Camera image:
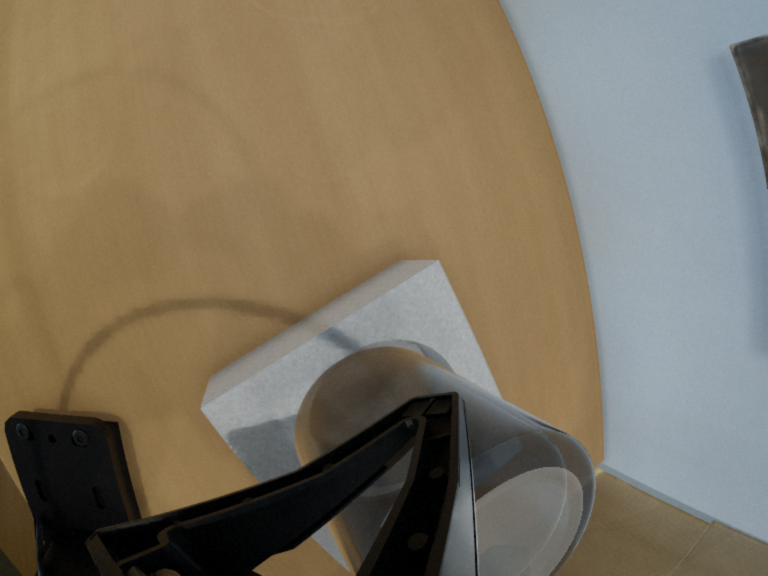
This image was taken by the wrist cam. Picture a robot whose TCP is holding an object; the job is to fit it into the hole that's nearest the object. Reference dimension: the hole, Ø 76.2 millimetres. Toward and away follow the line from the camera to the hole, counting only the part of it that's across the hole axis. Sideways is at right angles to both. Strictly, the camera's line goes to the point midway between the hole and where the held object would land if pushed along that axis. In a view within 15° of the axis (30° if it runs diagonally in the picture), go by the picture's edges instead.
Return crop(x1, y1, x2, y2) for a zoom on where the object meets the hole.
crop(160, 156, 580, 576)
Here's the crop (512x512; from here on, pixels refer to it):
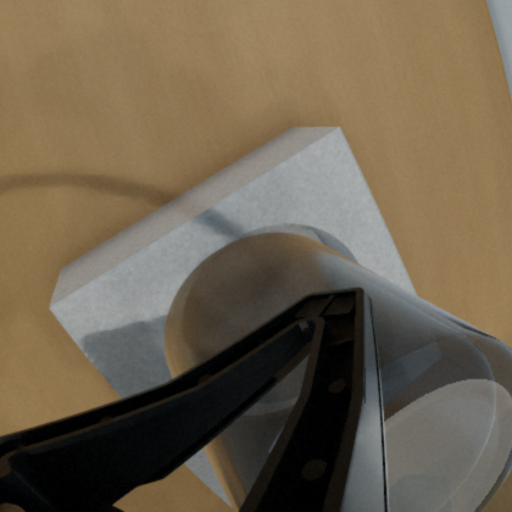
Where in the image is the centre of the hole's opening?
(281, 320)
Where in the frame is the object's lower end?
(269, 334)
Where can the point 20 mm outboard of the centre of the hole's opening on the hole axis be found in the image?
(302, 341)
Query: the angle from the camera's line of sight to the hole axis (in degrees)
31
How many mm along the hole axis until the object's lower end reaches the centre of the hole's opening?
15.9 mm
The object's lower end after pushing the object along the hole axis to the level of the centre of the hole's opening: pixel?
(255, 316)
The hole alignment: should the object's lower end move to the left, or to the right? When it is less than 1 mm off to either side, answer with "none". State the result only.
Right
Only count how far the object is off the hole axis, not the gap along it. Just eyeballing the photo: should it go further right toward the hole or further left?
It should go further right.
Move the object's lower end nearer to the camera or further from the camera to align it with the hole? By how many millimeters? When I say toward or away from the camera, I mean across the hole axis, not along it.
8.7 mm further
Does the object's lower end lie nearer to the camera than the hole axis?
Yes
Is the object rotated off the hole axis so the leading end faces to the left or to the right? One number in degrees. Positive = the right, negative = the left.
-1
